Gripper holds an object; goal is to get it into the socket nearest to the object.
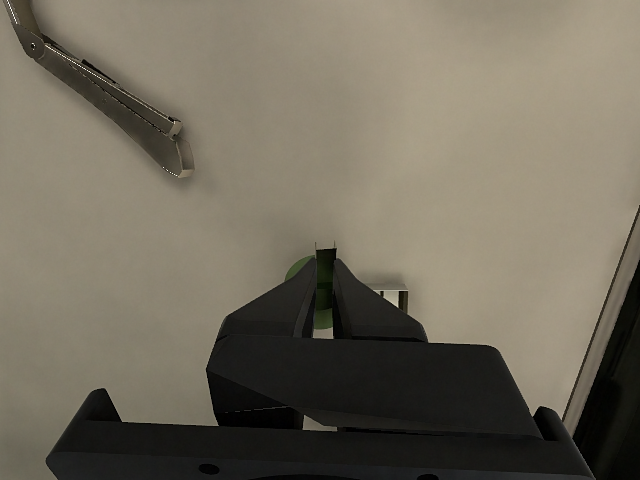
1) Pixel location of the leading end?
(324, 278)
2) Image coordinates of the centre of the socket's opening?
(318, 280)
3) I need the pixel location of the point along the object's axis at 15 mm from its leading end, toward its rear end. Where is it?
(325, 259)
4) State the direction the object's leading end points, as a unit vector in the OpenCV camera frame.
[-0.01, 0.67, 0.74]
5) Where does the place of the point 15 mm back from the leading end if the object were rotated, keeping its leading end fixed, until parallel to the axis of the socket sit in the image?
(323, 259)
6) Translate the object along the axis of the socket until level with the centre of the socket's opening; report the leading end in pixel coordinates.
(325, 280)
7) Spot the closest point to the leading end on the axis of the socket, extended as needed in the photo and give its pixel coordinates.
(318, 279)
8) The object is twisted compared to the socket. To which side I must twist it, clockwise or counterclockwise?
Clockwise
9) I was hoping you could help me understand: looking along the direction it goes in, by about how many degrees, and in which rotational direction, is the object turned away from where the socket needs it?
9° counterclockwise
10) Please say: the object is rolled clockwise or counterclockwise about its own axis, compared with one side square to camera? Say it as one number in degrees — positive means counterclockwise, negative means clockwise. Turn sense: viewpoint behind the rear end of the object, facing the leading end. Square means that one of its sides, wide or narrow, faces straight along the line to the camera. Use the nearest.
9
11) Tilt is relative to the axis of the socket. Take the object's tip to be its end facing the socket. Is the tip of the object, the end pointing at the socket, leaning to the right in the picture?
No
